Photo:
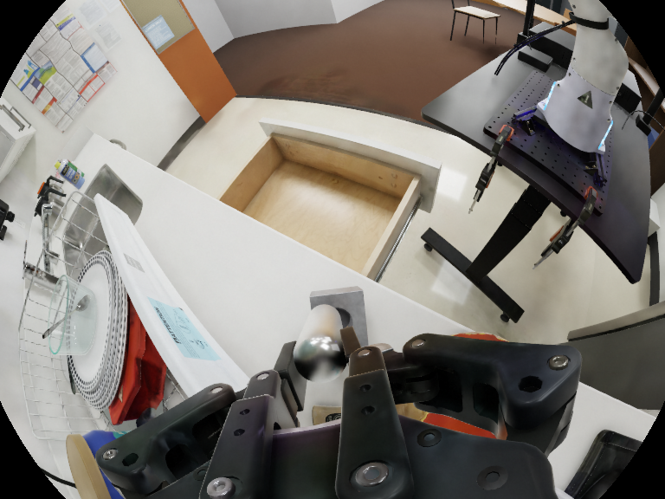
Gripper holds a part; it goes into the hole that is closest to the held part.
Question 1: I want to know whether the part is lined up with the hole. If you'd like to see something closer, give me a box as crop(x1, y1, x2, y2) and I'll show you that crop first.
crop(250, 260, 350, 360)
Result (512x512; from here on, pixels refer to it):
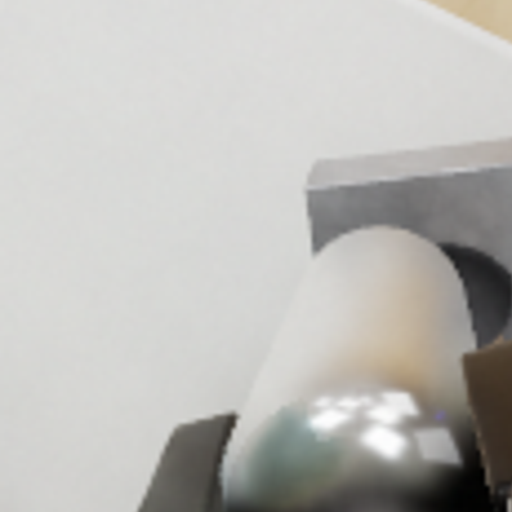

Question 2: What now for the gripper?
Shift the part 10.6 mm right and 7.2 mm toward the bottom of the picture. Then slide it straight in.
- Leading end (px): (381, 306)
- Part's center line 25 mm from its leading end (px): (377, 344)
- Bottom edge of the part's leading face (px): (382, 385)
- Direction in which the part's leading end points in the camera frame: [-0.01, 0.07, 1.00]
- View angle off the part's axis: 12.2 degrees

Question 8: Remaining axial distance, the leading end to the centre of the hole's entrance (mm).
Unclear from nearly end-on: about 0 to 22 mm. A look from the side would help.
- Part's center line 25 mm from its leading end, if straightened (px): (382, 348)
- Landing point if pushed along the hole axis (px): (381, 284)
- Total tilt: 2.0 degrees
